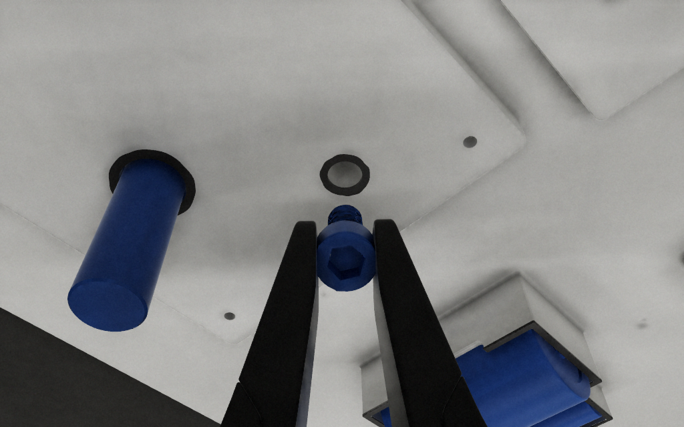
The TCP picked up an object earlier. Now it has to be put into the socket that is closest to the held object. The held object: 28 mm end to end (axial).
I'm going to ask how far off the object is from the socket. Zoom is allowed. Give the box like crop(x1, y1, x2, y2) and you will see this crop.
crop(210, 160, 450, 400)
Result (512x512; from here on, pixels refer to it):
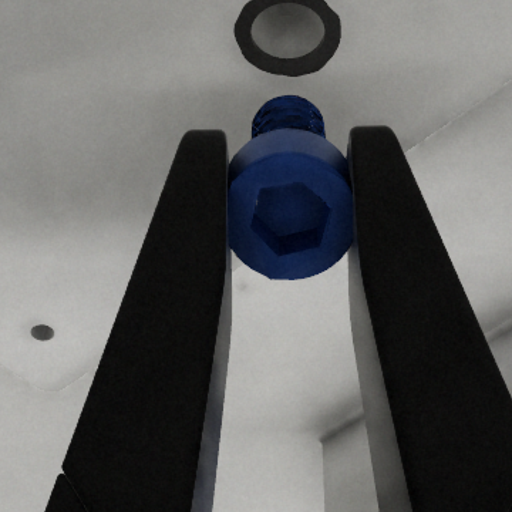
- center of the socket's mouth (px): (287, 33)
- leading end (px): (288, 128)
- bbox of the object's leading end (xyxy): [252, 93, 324, 162]
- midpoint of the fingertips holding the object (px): (275, 146)
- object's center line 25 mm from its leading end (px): (289, 206)
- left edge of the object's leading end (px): (251, 129)
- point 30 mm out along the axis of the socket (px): (291, 203)
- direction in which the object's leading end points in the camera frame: [0.00, -0.28, 0.96]
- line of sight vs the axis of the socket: 35°
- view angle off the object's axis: 17°
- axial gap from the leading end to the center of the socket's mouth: 14.8 mm
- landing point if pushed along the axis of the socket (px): (286, 50)

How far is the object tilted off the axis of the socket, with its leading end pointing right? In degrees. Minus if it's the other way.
0

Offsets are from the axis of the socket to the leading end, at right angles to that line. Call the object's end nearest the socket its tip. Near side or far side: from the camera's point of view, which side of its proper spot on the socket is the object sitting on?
Far side

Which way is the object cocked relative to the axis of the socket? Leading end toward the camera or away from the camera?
away
